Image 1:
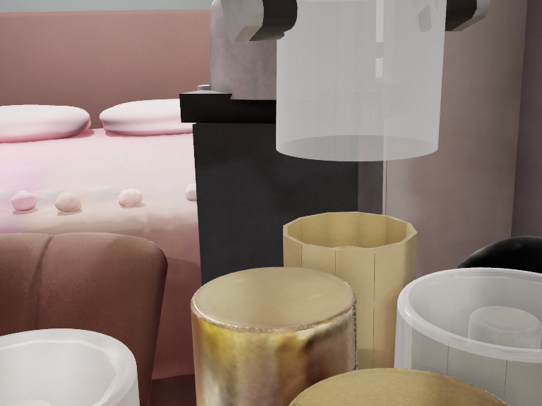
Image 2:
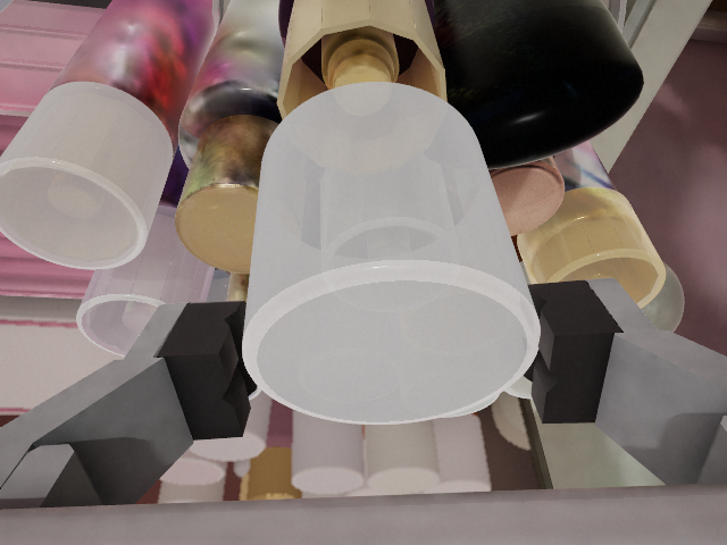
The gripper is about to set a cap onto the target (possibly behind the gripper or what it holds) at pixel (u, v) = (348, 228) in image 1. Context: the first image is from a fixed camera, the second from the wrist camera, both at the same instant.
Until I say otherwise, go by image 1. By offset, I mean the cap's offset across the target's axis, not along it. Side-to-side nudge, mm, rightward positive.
-2.2 mm
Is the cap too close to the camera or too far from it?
Too close
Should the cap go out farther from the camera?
Yes
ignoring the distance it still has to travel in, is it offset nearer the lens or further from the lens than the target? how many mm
nearer the lens, 2.2 mm
